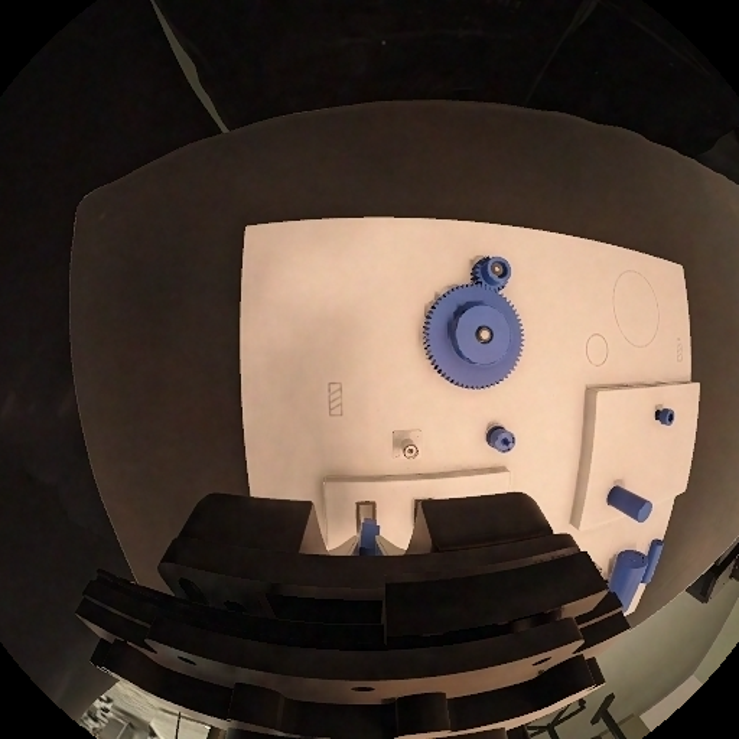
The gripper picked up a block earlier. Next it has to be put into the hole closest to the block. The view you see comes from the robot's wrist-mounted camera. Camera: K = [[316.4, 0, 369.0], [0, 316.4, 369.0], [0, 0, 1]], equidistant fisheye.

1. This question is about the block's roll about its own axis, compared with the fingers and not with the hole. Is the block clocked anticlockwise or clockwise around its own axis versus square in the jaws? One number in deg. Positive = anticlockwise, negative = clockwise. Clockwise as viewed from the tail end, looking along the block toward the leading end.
-13
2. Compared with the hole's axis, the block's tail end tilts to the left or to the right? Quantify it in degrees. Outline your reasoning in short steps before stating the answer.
Leading end at (366, 532)
20 mm back along its center line: (366, 550)
If it were straight, that would be at (366, 552)
The difference has a component of 0.3 px to the right
At about 2.04 px/mm, that's 0.3 / 2.04 = 0.1 mm
Its tail end leans asin(0.1 / 20) = 0° that way
Answer: 0 degrees
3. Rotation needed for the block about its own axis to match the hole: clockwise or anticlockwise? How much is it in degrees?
anticlockwise, 14 degrees
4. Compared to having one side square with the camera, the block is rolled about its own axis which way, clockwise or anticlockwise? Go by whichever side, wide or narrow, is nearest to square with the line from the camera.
clockwise
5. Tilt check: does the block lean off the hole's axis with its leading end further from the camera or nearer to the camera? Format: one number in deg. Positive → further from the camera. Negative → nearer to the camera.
4
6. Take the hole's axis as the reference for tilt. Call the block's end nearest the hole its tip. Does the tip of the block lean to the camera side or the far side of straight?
It leans to the far side, by 4°.
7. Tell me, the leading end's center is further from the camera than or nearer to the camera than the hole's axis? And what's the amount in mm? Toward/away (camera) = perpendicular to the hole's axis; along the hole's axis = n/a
nearer, 1.7 mm
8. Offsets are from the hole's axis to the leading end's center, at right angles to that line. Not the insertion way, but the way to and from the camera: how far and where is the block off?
1.7 mm too close to the camera
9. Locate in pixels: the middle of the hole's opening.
(366, 518)
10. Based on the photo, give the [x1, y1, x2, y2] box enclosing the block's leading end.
[357, 517, 375, 547]
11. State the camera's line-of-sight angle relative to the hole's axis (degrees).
29 degrees
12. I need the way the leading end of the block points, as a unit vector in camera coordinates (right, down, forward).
[-0.02, 0.04, 1.00]
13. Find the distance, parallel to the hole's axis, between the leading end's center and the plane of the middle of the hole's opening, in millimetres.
20.1 mm
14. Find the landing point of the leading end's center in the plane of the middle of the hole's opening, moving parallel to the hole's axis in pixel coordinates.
(366, 516)
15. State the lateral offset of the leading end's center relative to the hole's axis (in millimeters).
1.7 mm
